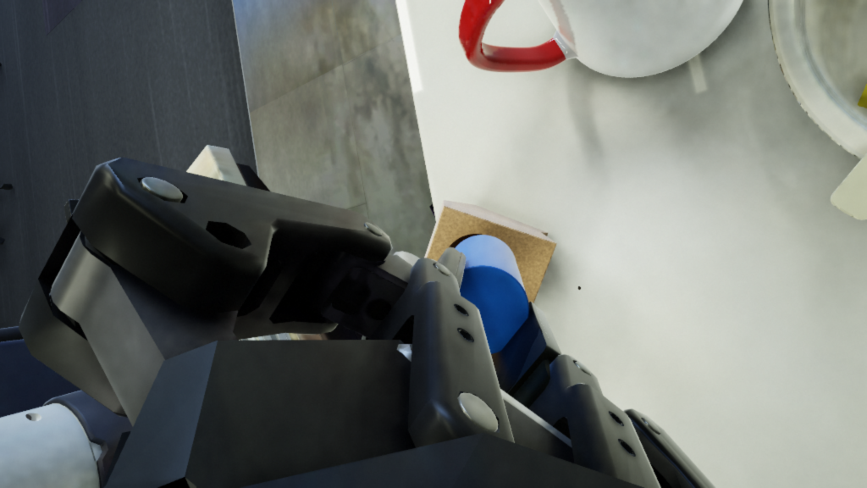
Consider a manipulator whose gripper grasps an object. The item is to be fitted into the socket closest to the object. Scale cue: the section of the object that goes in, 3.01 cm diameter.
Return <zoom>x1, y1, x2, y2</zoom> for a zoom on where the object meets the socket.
<zoom>390, 200, 560, 370</zoom>
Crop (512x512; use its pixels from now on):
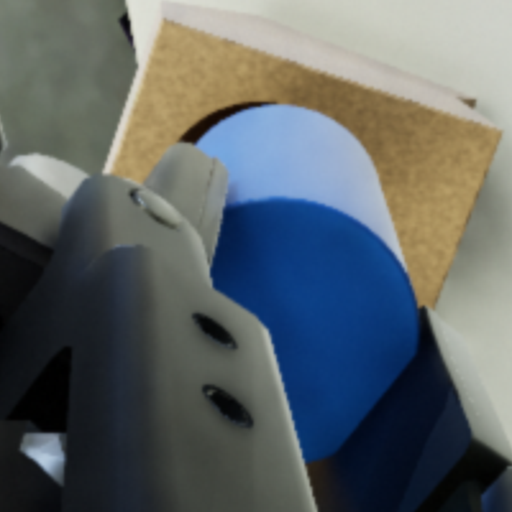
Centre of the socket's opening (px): (257, 197)
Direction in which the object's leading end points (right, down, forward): [0.10, -0.19, 0.98]
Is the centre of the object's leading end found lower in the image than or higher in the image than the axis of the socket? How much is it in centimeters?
0.28 cm higher
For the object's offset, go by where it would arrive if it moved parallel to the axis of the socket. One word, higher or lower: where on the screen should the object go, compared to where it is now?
lower
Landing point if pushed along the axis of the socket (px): (268, 180)
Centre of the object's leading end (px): (277, 203)
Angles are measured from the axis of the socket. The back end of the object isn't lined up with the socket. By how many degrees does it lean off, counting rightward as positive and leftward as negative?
-5°
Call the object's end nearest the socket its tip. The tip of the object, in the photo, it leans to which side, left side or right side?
right
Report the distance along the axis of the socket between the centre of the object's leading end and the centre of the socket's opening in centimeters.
Can't tell exactly from nearly end-on: probably 0.70 to 3.00 cm. A side view would help.
